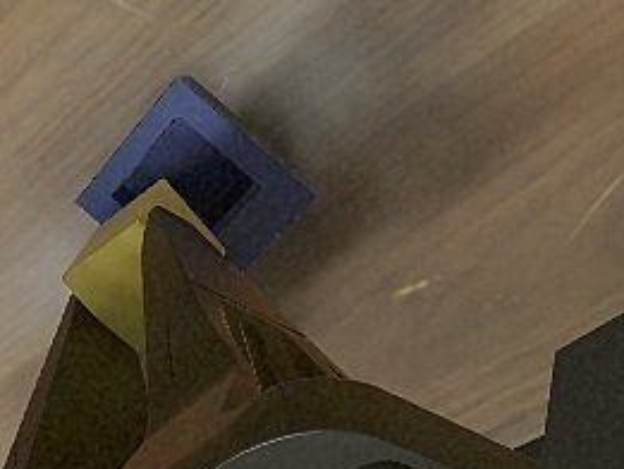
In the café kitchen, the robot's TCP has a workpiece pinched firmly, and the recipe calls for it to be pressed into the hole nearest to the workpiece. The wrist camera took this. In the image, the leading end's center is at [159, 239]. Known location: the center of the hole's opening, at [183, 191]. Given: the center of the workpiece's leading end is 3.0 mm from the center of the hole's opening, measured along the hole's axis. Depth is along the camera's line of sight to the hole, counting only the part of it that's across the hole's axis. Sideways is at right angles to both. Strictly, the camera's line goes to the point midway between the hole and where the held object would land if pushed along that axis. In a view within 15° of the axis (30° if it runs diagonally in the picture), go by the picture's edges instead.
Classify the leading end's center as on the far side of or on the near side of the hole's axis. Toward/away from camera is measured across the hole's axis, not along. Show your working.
Leading end at [159, 239], hole at [183, 191]
Gap along the axis ≈ 3.0 mm
Pushed straight in, it lands at [161, 235]
Its miss has a component of 49.3 px to the far side
Scale that way ≈ 3.67 px/mm
Offset = 49.3 / 3.67 = 13.4 mm
Answer: Far side
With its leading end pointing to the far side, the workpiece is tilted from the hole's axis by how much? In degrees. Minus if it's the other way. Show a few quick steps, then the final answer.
Leading end at [159, 239]
20 mm back along its center line: [140, 281]
If it were straight, that would be at [144, 267]
The difference has a component of 14.9 px to the far side
At about 4.18 px/mm, that's 14.9 / 4.18 = 3.6 mm
Its back end leans asin(3.6 / 20) = 10° that way, so its leading end points to the near side
Answer: -10
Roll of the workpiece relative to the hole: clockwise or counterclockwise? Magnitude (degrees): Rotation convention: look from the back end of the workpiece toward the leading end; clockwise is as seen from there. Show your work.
Across its leading end, its midline runs from [128, 203] to [190, 273]
Matched to the hole, that would run from [122, 209] to [196, 269]
So it's rolled about 10° clockwise
Answer: 10° clockwise
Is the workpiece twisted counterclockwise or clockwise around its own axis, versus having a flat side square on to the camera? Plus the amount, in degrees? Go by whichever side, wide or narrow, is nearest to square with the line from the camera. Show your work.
Across its leading end, its midline runs from [128, 203] to [190, 273]
Square to the camera, that would run from [116, 219] to [203, 259]
So it's rolled about 27° clockwise
Answer: 27° clockwise
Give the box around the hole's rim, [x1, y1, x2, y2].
[109, 114, 262, 265]
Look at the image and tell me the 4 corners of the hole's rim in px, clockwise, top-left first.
[177, 114], [262, 187], [189, 265], [109, 195]
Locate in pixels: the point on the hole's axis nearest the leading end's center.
[182, 194]
